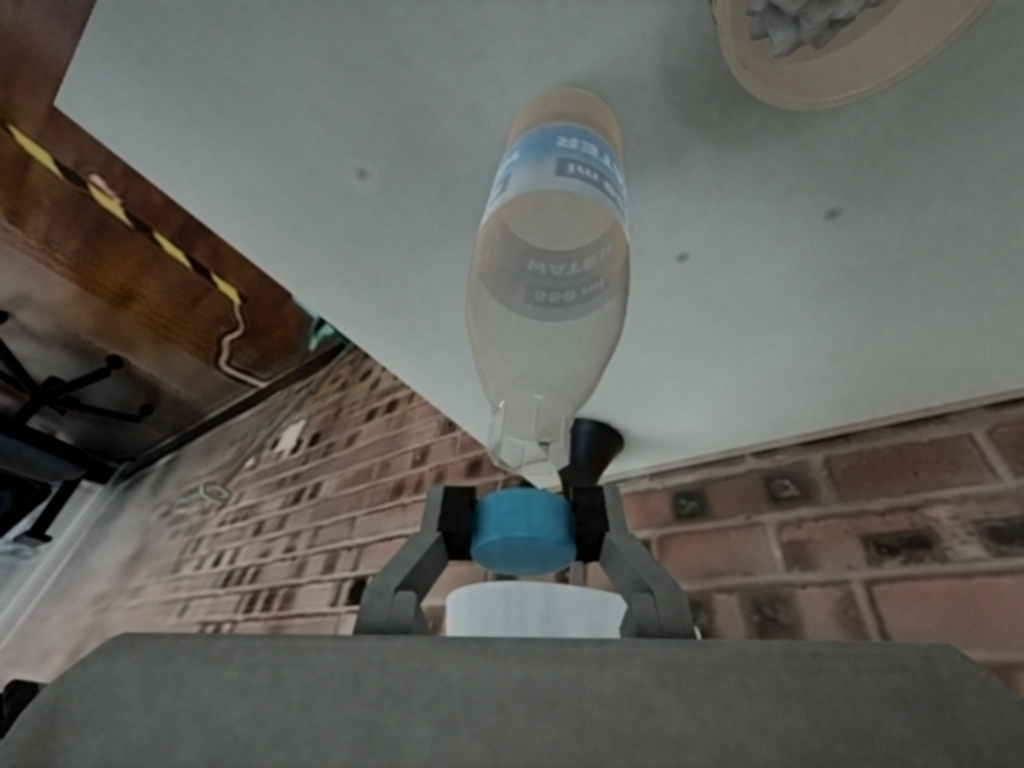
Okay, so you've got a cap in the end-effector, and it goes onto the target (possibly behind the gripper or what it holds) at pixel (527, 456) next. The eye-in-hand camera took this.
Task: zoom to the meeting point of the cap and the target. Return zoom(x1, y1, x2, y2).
zoom(410, 380, 640, 610)
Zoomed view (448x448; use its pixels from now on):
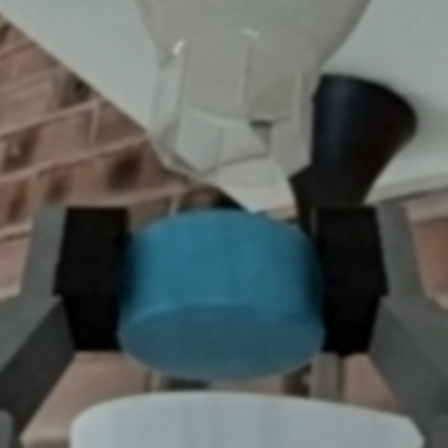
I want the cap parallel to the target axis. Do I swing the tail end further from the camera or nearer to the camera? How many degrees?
3.2° further
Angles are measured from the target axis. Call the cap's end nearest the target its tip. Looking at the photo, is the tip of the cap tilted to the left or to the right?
To the left.
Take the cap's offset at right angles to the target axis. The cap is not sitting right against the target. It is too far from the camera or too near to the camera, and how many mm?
Too far from the camera, by 15.6 mm.
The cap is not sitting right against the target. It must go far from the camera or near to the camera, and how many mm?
Near to the camera, by 15.6 mm.
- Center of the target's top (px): [228, 149]
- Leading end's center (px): [221, 254]
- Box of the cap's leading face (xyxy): [124, 206, 316, 296]
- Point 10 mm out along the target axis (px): [221, 208]
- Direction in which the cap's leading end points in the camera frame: [0.02, -0.74, 0.68]
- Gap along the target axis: 10.4 mm
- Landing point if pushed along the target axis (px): [227, 196]
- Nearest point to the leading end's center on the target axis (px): [221, 210]
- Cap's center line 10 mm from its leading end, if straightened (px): [213, 316]
